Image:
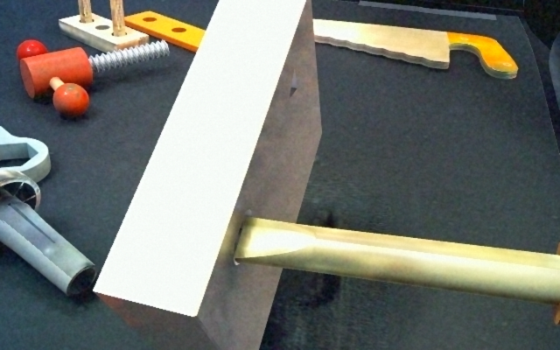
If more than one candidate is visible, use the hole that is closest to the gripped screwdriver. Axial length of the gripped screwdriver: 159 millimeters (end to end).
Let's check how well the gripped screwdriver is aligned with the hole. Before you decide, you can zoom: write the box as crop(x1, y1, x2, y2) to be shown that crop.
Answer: crop(160, 100, 410, 350)
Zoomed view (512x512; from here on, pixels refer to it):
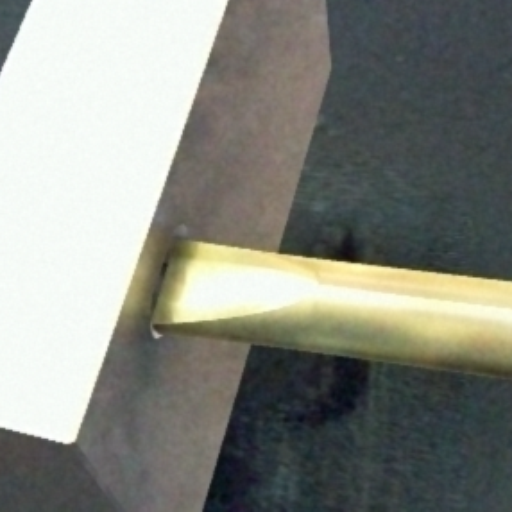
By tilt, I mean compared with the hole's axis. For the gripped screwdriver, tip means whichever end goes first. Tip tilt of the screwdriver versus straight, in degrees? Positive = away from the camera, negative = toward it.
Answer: +4.6°
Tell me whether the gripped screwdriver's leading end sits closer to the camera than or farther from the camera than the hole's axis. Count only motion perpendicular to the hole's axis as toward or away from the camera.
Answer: closer
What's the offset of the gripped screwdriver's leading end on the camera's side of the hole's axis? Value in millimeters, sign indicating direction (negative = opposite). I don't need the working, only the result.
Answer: 6
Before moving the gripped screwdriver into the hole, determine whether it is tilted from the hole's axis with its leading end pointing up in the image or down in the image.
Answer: down
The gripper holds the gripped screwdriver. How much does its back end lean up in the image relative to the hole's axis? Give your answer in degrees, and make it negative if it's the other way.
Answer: 4.8
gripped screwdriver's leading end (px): (164, 285)
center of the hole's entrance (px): (170, 281)
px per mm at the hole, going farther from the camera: 2.0
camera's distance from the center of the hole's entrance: 16.9 cm
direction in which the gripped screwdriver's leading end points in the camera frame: [-0.95, -0.09, 0.29]
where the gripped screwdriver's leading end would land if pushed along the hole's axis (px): (156, 284)
